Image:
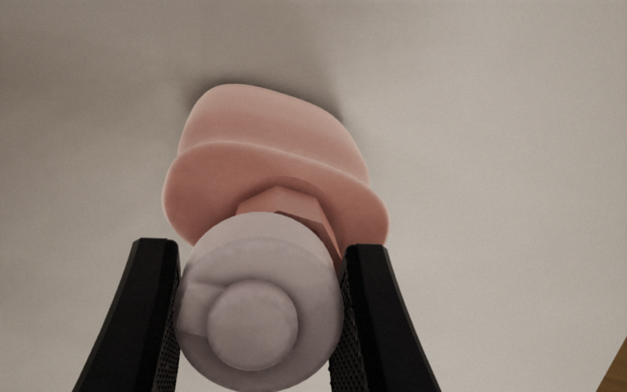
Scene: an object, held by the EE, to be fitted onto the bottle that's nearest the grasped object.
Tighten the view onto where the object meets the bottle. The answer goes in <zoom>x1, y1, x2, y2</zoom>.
<zoom>120, 122, 390, 392</zoom>
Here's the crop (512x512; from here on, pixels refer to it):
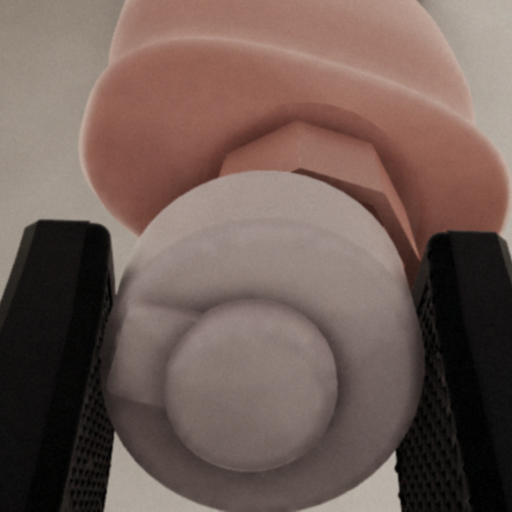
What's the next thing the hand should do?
Swing the object's tail end 3° away from the viewer, pivoting on its leading end. Move the object 0.40 cm to the right and 0.22 cm toward the viewer. Then guide it straight on.
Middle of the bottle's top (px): (309, 273)
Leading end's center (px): (265, 302)
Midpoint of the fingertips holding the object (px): (264, 278)
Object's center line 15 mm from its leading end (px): (264, 381)
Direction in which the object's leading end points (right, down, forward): [-0.08, -0.27, 0.96]
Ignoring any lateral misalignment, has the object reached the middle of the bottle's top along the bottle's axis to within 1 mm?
Yes
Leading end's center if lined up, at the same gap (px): (310, 278)
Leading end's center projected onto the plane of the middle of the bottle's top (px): (265, 297)
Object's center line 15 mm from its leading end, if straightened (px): (264, 390)
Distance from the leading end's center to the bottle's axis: 0.46 cm
